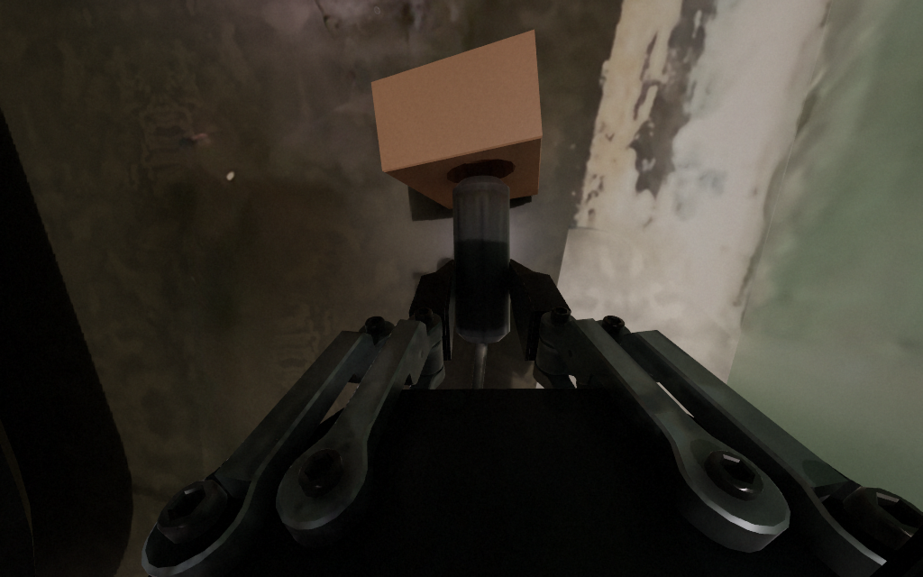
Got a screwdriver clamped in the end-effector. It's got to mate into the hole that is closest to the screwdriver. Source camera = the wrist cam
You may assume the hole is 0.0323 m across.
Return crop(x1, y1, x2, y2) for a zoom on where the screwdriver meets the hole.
crop(290, 130, 610, 450)
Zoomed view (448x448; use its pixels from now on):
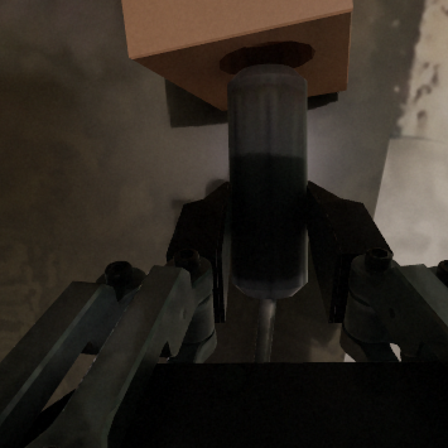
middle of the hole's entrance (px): (266, 60)
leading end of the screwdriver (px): (267, 72)
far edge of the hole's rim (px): (267, 74)
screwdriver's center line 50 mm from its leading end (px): (266, 217)
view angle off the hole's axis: 72 degrees
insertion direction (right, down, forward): [-0.10, -0.99, -0.09]
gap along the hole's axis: 2.2 mm
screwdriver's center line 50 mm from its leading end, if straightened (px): (280, 216)
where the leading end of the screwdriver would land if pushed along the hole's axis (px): (266, 65)

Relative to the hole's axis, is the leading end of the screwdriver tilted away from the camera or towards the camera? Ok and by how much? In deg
towards, 1 degree

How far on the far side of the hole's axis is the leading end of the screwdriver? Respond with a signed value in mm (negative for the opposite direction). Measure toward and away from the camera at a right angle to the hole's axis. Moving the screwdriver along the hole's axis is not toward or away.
+4.9

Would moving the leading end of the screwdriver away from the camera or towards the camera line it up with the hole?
towards

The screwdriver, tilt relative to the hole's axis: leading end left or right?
right

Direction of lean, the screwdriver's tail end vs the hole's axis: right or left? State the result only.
left
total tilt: 6 degrees
